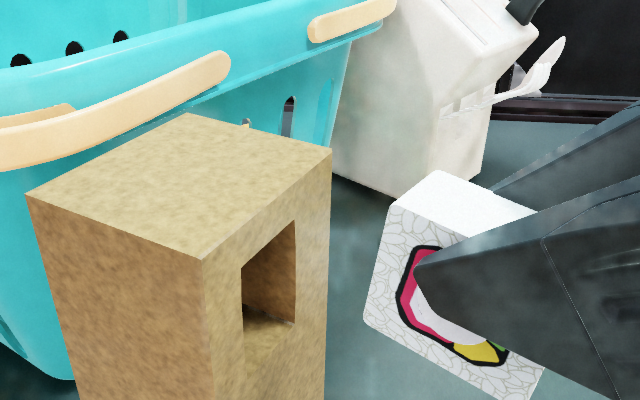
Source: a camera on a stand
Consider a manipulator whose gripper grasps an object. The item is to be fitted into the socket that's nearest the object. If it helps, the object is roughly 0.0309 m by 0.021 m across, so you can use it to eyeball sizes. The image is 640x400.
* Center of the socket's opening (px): (271, 299)
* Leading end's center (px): (397, 244)
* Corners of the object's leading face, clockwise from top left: (389, 200), (433, 166), (402, 278), (360, 321)
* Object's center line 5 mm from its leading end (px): (417, 254)
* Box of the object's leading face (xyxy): [360, 166, 433, 321]
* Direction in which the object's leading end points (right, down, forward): [-0.82, -0.40, 0.42]
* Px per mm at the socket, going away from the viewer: 1.8
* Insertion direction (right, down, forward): [-0.88, -0.26, 0.40]
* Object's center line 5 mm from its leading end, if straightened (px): (419, 251)
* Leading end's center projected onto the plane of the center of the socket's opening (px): (296, 213)
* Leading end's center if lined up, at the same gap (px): (370, 337)

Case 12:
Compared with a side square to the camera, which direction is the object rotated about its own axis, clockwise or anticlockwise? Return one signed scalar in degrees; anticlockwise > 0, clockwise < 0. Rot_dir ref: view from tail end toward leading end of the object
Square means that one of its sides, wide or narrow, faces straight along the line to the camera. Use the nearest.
+35

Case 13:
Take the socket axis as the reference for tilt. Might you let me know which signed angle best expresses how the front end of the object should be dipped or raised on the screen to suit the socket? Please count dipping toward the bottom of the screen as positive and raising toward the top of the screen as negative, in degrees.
+9°

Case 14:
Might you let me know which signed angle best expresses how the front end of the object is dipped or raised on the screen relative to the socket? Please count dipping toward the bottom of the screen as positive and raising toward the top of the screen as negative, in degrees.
-9°

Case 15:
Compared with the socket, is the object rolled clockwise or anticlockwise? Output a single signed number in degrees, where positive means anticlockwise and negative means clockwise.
-3
